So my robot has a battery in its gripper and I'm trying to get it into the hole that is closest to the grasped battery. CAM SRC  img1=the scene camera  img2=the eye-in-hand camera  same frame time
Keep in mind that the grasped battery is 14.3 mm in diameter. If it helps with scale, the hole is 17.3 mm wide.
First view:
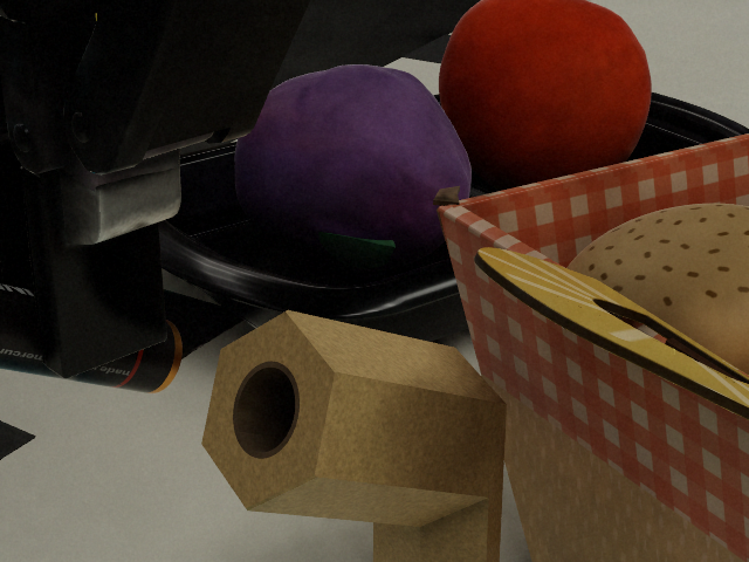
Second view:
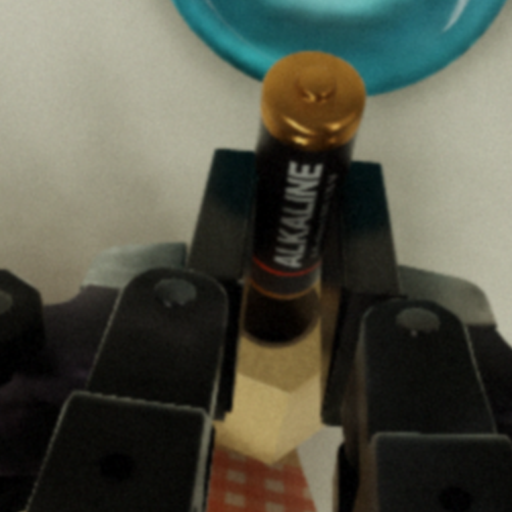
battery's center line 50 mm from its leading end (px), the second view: (315, 80)
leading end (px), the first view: (160, 356)
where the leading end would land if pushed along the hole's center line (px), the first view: (277, 377)
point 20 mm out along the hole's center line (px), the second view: (282, 260)
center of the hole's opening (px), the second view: (275, 306)
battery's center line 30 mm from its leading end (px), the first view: (24, 330)
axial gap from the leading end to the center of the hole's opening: 30.1 mm
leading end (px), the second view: (283, 266)
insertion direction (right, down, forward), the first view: [0.68, 0.18, 0.71]
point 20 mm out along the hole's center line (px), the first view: (189, 397)
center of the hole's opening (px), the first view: (265, 409)

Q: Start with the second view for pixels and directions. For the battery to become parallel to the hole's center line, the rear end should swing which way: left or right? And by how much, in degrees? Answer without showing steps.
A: 0°
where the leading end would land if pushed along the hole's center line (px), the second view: (271, 335)
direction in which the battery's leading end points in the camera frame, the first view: [0.68, 0.19, 0.71]

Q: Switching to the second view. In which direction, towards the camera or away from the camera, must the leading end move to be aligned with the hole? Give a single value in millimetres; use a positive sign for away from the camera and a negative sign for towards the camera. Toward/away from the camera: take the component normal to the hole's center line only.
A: 7.0
